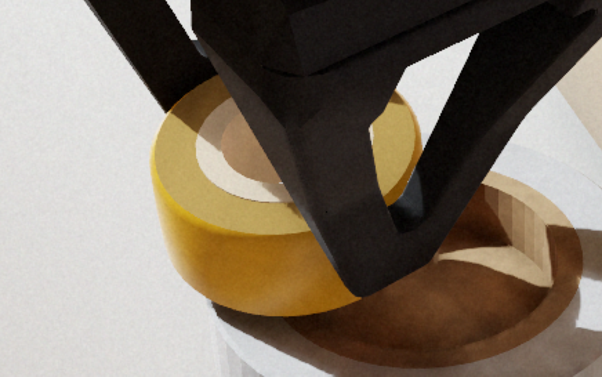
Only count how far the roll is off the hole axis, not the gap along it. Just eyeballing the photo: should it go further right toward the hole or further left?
It should go further right.
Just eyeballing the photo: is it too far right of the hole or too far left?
It's too far left.
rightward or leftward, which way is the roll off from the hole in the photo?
leftward
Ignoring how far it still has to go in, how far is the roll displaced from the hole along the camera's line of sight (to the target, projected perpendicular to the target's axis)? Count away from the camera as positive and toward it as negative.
+5 mm
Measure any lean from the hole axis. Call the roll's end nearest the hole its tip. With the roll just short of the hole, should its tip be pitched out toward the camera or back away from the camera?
Out toward the camera
